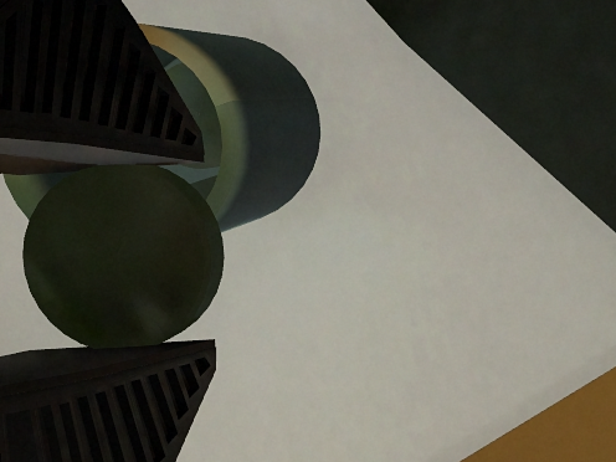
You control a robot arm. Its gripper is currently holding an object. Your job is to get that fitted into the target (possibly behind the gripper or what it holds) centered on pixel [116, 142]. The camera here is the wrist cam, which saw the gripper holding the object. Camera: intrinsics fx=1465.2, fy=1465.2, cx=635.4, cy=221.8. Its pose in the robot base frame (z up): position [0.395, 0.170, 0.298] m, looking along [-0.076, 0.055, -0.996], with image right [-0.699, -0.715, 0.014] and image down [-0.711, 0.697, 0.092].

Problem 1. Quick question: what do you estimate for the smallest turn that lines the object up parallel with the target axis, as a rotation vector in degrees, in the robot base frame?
[2, -1, 0]
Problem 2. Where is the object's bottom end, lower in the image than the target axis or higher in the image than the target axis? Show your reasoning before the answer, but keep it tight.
Leading end at (133, 253), target at (116, 142)
Gap along the axis ≈ 25.7 mm
Pushed straight in, it lands at (186, 234)
Its miss has a component of 105.2 px down in the image
Scale that way ≈ 6.37 px/mm
Offset = 105.2 / 6.37 = 16.5 mm
Answer: Lower
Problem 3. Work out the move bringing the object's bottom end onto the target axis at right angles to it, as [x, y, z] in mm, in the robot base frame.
[17.8, -2.7, 0.0]
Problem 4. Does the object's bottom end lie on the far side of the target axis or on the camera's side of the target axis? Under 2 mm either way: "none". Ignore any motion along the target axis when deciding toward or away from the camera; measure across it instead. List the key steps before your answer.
Leading end at (133, 253), target at (116, 142)
Gap along the axis ≈ 25.7 mm
Pushed straight in, it lands at (186, 234)
Its miss has a component of 45.2 px towards the camera
Scale that way ≈ 6.32 px/mm
Offset = 45.2 / 6.32 = 7.2 mm
Answer: Camera's side
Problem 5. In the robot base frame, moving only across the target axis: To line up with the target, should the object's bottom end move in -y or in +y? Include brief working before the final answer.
Move down in the image ≈ -16.5 mm, along [-0.85, 0.53, 0.00]
Move away from the camera ≈ 7.1 mm, along [0.53, 0.85, 0.00]
y: -16.5 × 0.53 + 7.1 × 0.85 = -2.7 mm
Answer: -y
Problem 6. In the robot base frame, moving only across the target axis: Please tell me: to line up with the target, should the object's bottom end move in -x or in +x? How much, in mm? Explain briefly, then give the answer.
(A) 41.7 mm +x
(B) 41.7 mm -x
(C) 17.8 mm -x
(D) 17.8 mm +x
Move down in the image ≈ -16.5 mm, along [-0.85, 0.53, 0.00]
Move away from the camera ≈ 7.1 mm, along [0.53, 0.85, 0.00]
x: -16.5 × -0.85 + 7.1 × 0.53 = 17.8 mm
Answer: D
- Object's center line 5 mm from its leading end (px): (120, 257)
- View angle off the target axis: 19°
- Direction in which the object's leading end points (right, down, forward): [0.02, -0.11, 0.99]
